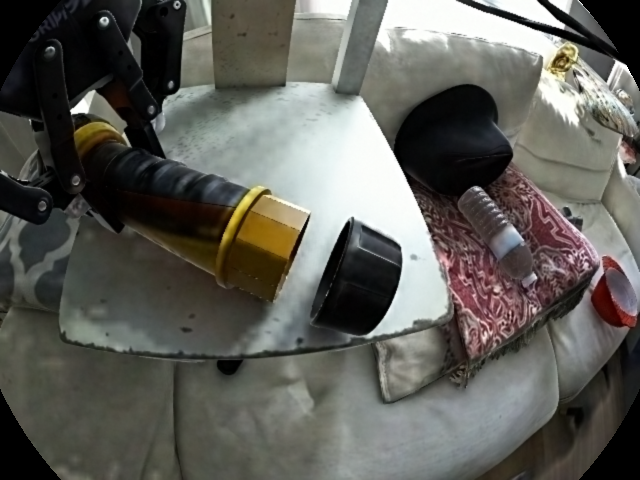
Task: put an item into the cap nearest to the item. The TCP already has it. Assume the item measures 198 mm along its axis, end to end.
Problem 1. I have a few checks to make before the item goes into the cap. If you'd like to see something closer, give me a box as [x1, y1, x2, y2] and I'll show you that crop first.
[40, 120, 390, 470]
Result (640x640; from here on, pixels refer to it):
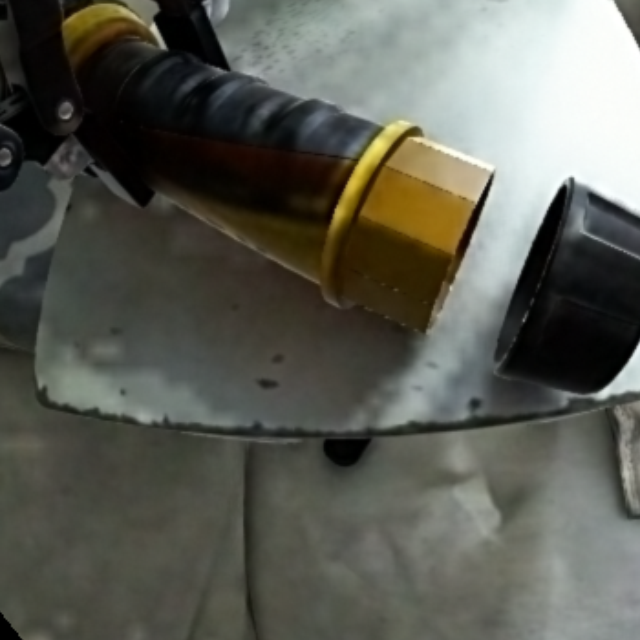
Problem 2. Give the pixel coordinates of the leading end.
(461, 252)
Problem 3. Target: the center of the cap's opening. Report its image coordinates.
(529, 273)
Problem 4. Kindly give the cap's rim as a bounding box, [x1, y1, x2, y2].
[495, 184, 566, 364]
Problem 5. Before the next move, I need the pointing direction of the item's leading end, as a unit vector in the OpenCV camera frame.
[0.93, 0.38, 0.02]
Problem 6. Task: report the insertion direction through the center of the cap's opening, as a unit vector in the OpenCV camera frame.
[0.93, 0.36, 0.02]
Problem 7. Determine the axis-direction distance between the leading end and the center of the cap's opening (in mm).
17.7
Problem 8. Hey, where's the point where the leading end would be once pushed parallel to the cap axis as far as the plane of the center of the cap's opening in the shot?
(527, 277)
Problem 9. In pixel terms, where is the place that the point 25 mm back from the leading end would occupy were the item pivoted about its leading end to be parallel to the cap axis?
(372, 215)
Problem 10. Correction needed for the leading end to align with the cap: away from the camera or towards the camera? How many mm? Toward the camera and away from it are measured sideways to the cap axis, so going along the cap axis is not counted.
Can't tell exactly from this view: probably between 10.0 mm towards and 9.0 mm away. A closer look or another angle would help.
